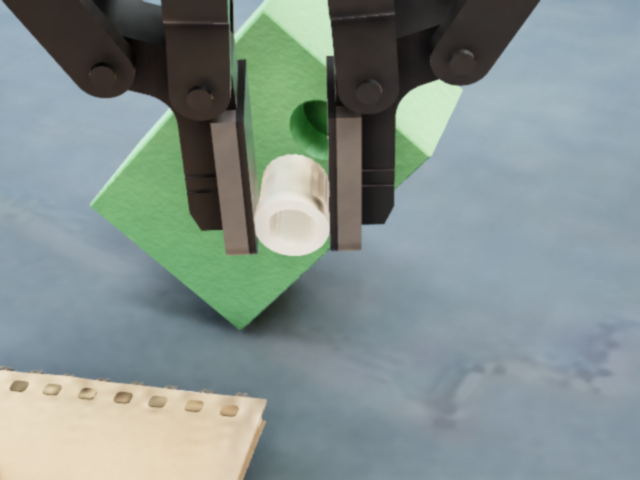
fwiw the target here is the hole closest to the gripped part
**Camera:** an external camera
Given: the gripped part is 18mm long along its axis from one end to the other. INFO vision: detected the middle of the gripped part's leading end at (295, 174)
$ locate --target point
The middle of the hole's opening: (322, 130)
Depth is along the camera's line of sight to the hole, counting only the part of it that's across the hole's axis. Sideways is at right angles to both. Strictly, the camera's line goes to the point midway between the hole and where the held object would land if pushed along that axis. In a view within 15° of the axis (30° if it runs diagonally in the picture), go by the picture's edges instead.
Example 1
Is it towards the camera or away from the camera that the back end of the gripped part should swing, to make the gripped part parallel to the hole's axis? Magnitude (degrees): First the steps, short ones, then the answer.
Leading end at (295, 174)
10 mm back along its center line: (292, 204)
If it were straight, that would be at (281, 198)
The difference has a component of 0.3 px away from the camera
At about 3.71 px/mm, that's 0.3 / 3.71 = 0.1 mm
Its back end leans asin(0.1 / 10) = 1° that way, so its leading end points towards the camera
=> towards, 1°
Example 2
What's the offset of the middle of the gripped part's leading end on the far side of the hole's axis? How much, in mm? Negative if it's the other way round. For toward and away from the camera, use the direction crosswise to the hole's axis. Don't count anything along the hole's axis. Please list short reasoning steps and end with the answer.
Leading end at (295, 174), hole at (322, 130)
Gap along the axis ≈ 28.1 mm
Pushed straight in, it lands at (332, 114)
Its miss has a component of 19.0 px towards the camera
Scale that way ≈ 3.54 px/mm
Offset = 19.0 / 3.54 = 5.4 mm
=> -5.4
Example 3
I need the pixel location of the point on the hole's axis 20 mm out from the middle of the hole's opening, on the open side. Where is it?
(296, 172)
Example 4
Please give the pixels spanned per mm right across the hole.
4.2
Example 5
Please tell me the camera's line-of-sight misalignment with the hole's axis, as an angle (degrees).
34°
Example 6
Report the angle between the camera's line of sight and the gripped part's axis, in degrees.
40°
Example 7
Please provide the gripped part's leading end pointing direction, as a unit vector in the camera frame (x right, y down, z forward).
[0.05, -0.67, 0.74]
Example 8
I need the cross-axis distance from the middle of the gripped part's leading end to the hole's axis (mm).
5.4 mm
